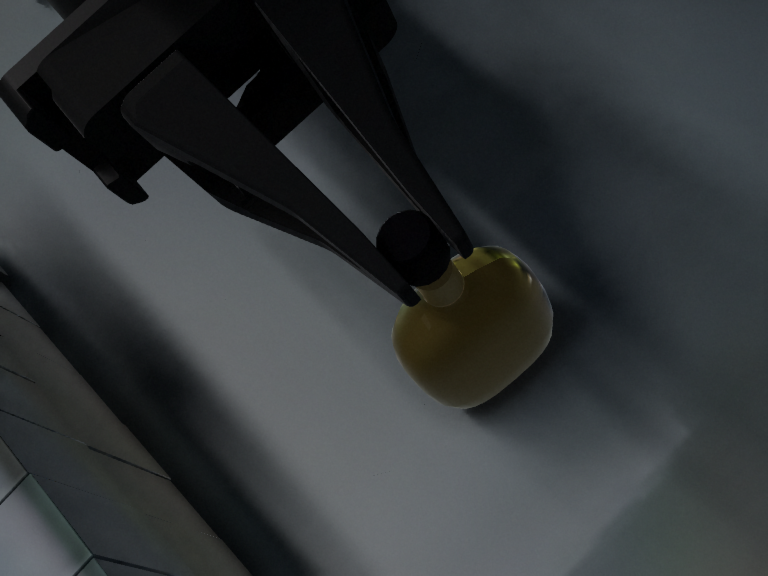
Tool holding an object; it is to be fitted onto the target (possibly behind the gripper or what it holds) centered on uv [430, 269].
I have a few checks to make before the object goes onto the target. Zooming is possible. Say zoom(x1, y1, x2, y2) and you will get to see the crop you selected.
zoom(370, 210, 470, 310)
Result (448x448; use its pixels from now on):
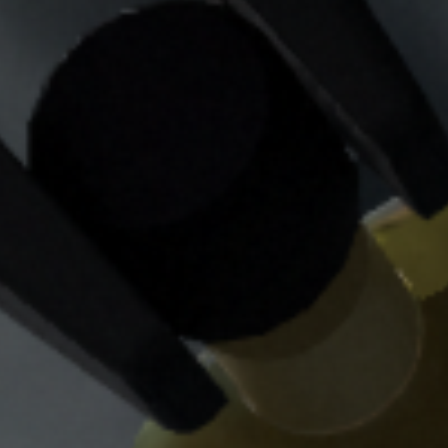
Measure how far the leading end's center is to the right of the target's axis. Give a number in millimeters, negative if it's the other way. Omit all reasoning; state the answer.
0
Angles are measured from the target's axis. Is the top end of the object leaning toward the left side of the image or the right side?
Left side
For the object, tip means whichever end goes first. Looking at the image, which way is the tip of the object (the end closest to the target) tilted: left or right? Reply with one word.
right
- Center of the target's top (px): (271, 267)
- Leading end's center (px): (234, 221)
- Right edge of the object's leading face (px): (365, 202)
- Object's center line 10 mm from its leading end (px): (175, 147)
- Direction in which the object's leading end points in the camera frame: [0.35, 0.38, 0.86]
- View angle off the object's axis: 31 deg
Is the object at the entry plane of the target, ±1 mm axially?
No
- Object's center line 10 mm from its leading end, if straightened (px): (182, 151)
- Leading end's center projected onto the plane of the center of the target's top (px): (269, 268)
